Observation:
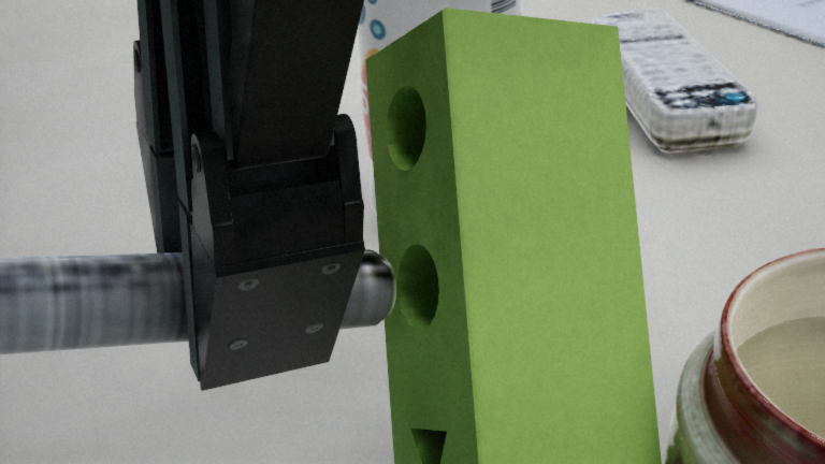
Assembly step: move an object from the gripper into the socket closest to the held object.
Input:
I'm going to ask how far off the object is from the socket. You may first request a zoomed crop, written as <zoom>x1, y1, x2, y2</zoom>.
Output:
<zoom>120, 64, 520, 464</zoom>
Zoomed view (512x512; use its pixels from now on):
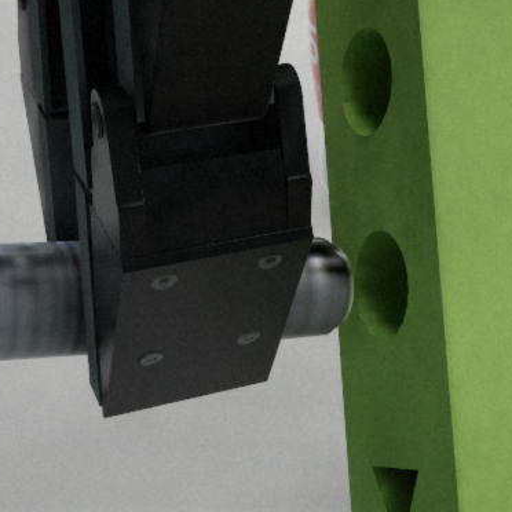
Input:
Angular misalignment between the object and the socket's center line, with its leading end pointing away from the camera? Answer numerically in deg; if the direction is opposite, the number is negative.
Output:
1
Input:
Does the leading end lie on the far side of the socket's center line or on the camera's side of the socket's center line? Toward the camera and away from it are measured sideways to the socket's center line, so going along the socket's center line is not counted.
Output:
Far side
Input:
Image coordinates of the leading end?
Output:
[335, 285]
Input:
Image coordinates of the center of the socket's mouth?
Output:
[380, 285]
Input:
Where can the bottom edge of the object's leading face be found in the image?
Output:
[337, 329]
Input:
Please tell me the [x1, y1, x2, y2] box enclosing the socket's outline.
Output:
[355, 230, 408, 340]
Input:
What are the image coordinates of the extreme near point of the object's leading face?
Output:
[356, 284]
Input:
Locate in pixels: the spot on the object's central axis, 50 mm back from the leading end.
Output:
[44, 300]
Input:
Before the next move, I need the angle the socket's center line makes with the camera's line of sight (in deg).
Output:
61°
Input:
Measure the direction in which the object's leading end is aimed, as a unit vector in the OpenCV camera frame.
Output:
[0.87, -0.02, 0.49]
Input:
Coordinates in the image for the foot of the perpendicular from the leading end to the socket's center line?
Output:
[344, 287]
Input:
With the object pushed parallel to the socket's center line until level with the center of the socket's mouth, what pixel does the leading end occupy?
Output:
[371, 283]
